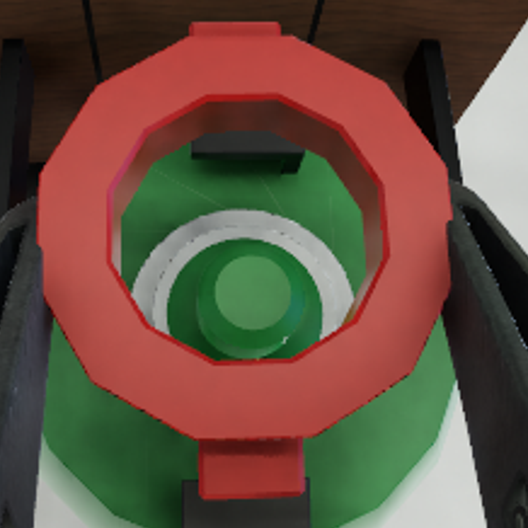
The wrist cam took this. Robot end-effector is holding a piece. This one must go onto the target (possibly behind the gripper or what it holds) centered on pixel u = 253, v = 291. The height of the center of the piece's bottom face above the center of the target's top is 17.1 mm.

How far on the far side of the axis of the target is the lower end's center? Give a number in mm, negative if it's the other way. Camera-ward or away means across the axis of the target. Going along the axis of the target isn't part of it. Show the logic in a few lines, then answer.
Lower end at (243, 246), target at (253, 291)
Gap along the axis ≈ 17.1 mm
Pushed straight on, it lands at (236, 275)
Its miss has a component of 11.0 px to the far side
Scale that way ≈ 5.28 px/mm
Offset = 11.0 / 5.28 = 2.1 mm
So: +2.1
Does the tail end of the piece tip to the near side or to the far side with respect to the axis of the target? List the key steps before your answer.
If it were straight, the piece would be seen about 18° from end-on
It's seen about 15° from end-on
Its tail end leans 18 - 15 = 3° to the near side, so its lower end points to the far side
So: near side
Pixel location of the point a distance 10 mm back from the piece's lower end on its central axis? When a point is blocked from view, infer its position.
(246, 229)
